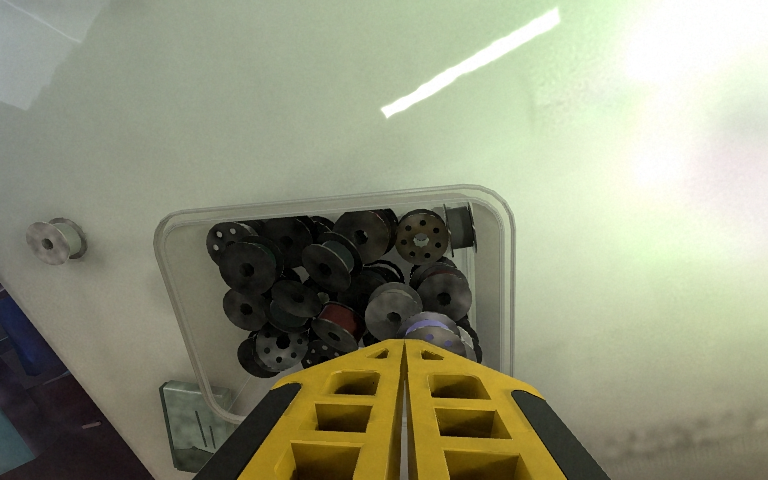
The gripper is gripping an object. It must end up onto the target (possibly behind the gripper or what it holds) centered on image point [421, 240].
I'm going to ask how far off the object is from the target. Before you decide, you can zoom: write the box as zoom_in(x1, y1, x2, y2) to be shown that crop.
zoom_in(260, 190, 530, 460)
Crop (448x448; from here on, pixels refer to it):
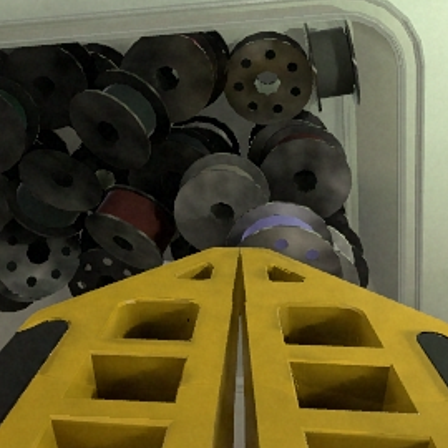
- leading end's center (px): [279, 249]
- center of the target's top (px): [267, 83]
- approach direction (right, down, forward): [0.11, -0.30, 0.95]
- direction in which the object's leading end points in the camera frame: [0.04, -0.29, 0.96]
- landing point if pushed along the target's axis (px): [277, 179]
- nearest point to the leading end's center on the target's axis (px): [267, 130]

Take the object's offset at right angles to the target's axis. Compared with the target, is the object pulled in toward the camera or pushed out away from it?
Pushed out

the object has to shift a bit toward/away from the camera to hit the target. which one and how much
toward, 24.9 mm

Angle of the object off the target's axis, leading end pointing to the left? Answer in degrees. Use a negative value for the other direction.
+4.0

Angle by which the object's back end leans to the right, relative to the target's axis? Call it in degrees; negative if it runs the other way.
+4.0
